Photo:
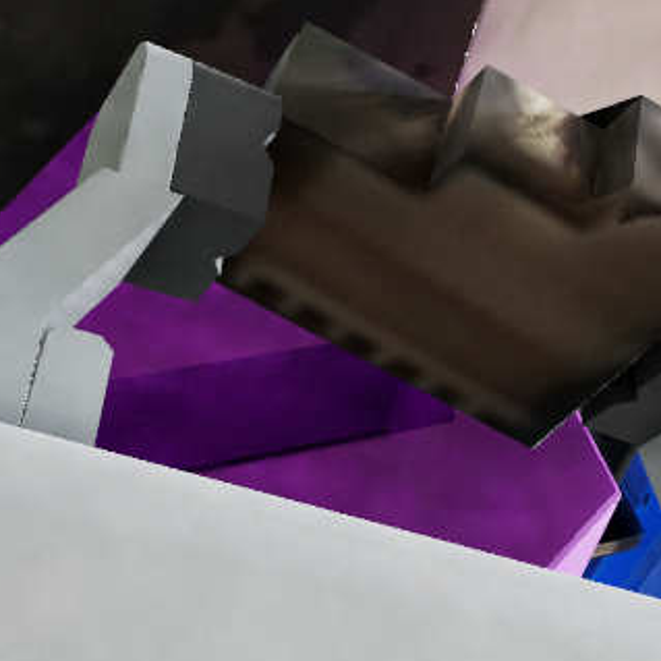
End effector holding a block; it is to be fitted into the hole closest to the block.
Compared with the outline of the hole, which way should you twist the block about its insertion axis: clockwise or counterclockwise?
Twist it counterclockwise.

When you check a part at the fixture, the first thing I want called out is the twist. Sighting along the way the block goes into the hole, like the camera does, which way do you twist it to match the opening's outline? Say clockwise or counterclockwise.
counterclockwise

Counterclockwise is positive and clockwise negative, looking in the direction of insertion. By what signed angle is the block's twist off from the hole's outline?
-32°

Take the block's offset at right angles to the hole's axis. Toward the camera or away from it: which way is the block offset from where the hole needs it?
Toward

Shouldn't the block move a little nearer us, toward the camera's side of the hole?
No

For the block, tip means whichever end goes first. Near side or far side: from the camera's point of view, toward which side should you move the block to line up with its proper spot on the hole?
Far side

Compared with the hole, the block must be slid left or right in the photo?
Left

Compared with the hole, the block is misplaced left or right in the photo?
Right

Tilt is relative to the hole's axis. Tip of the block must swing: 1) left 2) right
2

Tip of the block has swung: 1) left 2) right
1

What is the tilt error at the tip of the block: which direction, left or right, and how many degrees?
Left, 19°

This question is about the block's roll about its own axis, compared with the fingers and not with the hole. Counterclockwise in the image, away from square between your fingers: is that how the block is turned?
No

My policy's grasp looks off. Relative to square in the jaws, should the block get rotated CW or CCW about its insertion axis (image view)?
CCW
